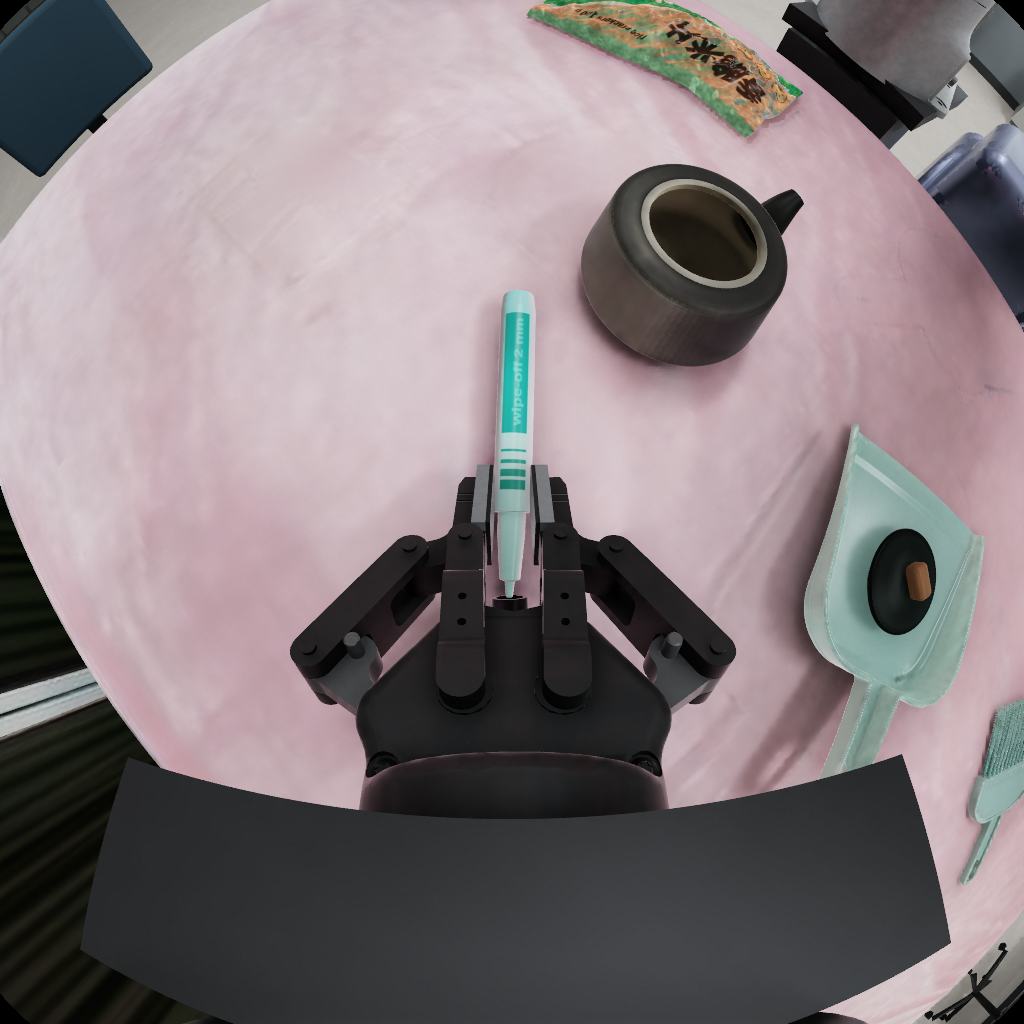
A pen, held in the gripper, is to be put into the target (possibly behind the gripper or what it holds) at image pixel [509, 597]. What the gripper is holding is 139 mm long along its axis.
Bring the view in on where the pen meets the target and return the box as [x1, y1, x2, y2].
[460, 510, 560, 610]
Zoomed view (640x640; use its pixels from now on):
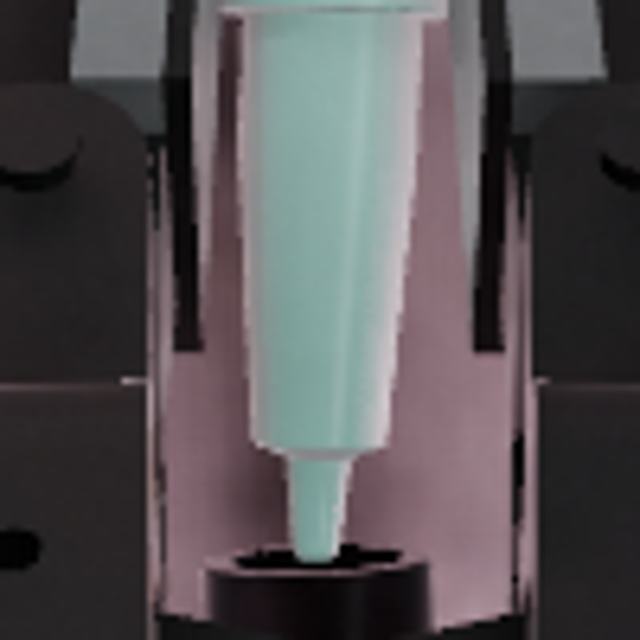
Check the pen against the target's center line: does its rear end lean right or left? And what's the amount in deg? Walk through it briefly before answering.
Leading end at [314, 560]
30 mm back along its center line: [329, 116]
If it were straight, that would be at [298, 116]
The difference has a component of 30.9 px right
At about 14.91 px/mm, that's 30.9 / 14.91 = 2.1 mm
Its rear end leans asin(2.1 / 30) = 4° that way, so its leading end points left
Answer: Right, 4°
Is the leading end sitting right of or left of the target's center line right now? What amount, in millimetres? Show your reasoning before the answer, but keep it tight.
Leading end at [314, 560], target at [317, 559]
Gap along the axis ≈ 0.9 mm
Pushed straight in, it lands at [315, 573]
Its miss has a component of 2.4 px left
Scale that way ≈ 14.6 px/mm
Offset = 2.4 / 14.6 = 0.2 mm
Answer: Left, 0.2 mm
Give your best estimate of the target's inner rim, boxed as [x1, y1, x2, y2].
[229, 546, 404, 571]
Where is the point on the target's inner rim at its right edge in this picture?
[404, 555]
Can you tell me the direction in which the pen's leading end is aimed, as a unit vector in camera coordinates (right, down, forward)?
[-0.03, 1.00, -0.05]
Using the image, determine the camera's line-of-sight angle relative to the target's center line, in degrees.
82°
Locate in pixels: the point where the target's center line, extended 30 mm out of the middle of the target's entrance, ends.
[301, 129]
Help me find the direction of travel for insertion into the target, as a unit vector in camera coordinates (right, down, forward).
[0.04, 1.00, -0.04]
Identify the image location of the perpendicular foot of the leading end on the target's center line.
[316, 546]
